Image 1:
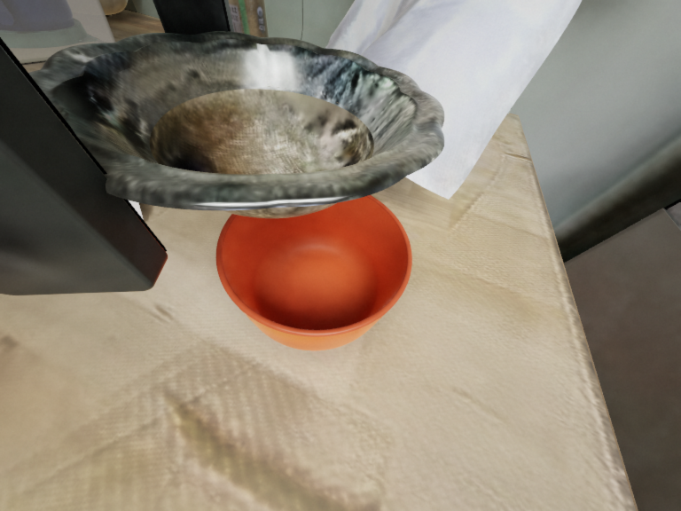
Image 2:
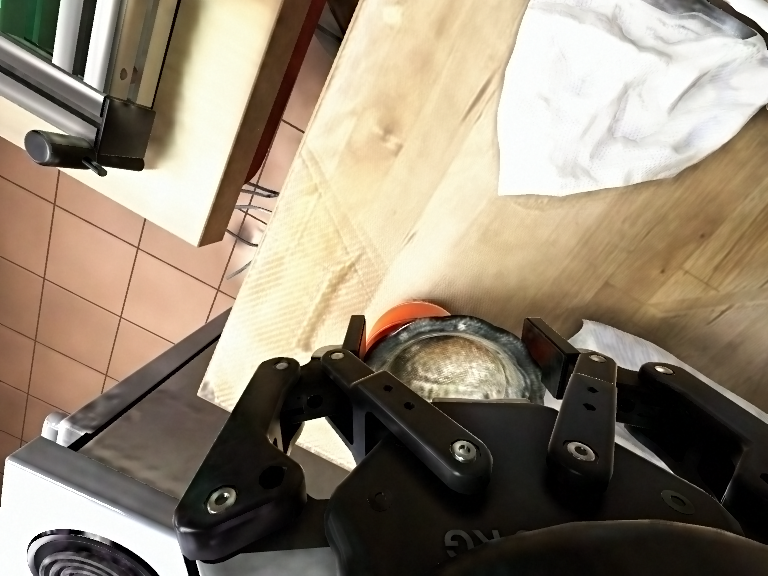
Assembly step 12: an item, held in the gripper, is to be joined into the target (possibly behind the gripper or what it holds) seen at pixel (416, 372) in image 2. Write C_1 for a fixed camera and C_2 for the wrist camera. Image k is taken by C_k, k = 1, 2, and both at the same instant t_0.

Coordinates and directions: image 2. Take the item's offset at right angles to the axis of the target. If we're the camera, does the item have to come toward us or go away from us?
away from us
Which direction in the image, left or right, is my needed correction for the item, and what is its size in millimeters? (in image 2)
Left, 14.9 mm
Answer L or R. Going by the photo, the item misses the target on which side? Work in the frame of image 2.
R
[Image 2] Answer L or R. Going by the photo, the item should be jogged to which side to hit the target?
L
